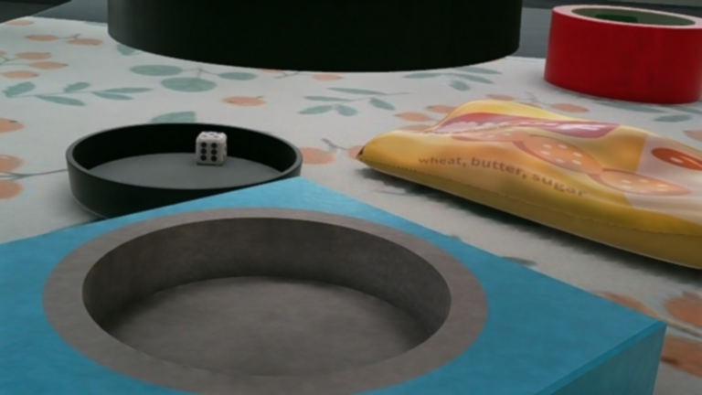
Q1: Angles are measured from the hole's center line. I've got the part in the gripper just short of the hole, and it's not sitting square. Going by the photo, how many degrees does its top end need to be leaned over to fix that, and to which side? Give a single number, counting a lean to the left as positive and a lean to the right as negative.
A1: -2°

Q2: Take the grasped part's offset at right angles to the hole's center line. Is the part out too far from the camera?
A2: No

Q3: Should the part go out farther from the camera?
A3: Yes

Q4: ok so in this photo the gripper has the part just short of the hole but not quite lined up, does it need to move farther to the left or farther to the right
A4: farther to the left
